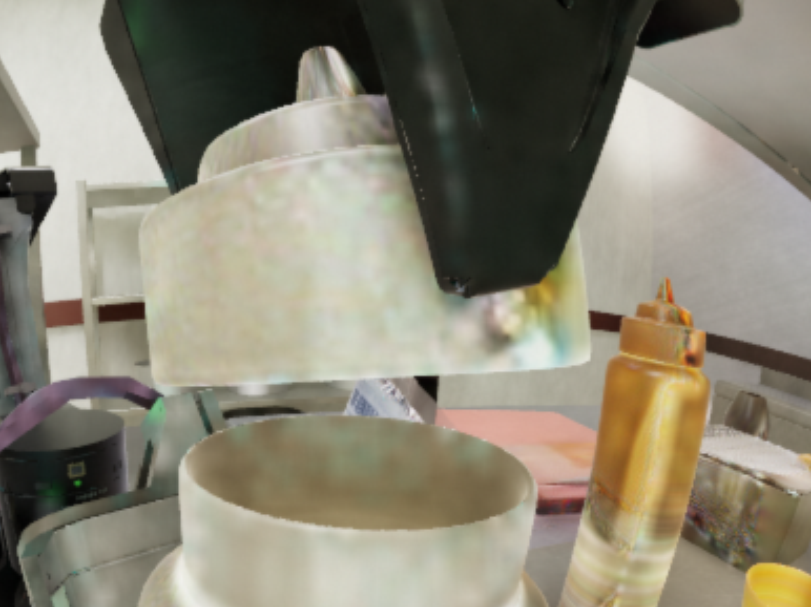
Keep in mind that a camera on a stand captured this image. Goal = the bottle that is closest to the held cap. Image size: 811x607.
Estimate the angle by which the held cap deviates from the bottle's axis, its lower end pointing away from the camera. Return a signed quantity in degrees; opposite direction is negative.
-5
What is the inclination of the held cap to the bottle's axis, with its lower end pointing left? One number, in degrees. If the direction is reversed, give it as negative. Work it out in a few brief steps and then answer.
Lower end at (371, 362)
30 mm back along its center line: (346, 151)
If it were straight, that would be at (369, 145)
The difference has a component of 23.4 px left
At about 7.41 px/mm, that's 23.4 / 7.41 = 3.2 mm
Its upper end leans asin(3.2 / 30) = 6° that way, so its lower end points right
So: -6
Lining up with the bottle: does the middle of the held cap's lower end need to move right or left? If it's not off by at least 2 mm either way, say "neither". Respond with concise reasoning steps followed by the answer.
Lower end at (371, 362), bottle at (359, 456)
Gap along the axis ≈ 14.2 mm
Pushed straight on, it lands at (367, 460)
Its miss has a component of 7.9 px right
Scale that way ≈ 6.83 px/mm
Offset = 7.9 / 6.83 = 1.2 mm
So: neither
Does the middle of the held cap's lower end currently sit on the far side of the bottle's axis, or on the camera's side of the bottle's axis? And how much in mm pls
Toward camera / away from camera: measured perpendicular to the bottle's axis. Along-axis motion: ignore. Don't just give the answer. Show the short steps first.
Lower end at (371, 362), bottle at (359, 456)
Gap along the axis ≈ 14.2 mm
Pushed straight on, it lands at (367, 460)
Its miss has a component of 4.3 px towards the camera
Scale that way ≈ 2.09 px/mm
Offset = 4.3 / 2.09 = 2.1 mm
So: camera's side, 2.1 mm
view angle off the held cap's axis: 87 degrees
